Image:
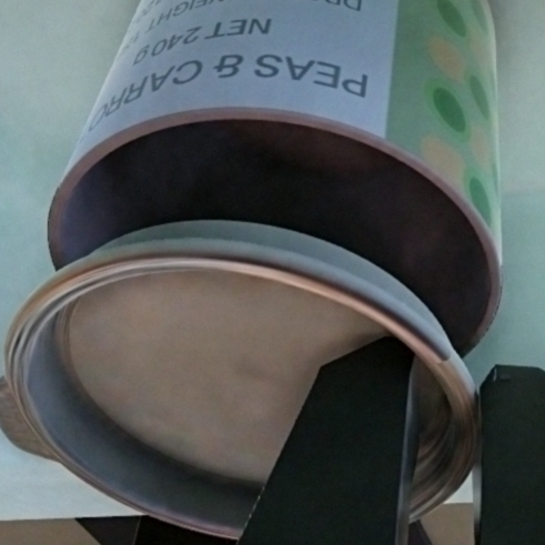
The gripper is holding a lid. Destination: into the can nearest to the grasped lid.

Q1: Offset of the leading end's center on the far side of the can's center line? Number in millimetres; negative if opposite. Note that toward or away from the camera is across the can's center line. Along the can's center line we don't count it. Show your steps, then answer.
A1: Leading end at (255, 371), can at (275, 284)
Gap along the axis ≈ 7.2 mm
Pushed straight in, it lands at (263, 331)
Its miss has a component of 47.8 px to the far side
Scale that way ≈ 4.17 px/mm
Offset = 47.8 / 4.17 = 11.5 mm
Answer: 11.5
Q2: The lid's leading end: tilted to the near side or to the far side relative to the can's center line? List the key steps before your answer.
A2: If it were straight, the lid would be seen about 57° from end-on
It's seen about 53° from end-on
Its rear end leans 57 - 53 = 4° to the near side, so its leading end points to the far side
Answer: far side
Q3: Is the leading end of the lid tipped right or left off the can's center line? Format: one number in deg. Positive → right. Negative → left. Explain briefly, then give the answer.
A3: Leading end at (255, 371)
10 mm back along its center line: (240, 429)
If it were straight, that would be at (244, 432)
The difference has a component of 3.7 px left
At about 7.41 px/mm, that's 3.7 / 7.41 = 0.5 mm
Its rear end leans asin(0.5 / 10) = 3° that way, so its leading end points right
Answer: 3
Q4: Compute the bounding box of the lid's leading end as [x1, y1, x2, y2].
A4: [53, 218, 458, 484]
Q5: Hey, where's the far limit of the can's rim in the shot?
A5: (254, 395)
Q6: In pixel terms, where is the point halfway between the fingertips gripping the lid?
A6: (447, 396)
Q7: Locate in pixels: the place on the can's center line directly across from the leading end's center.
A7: (267, 325)
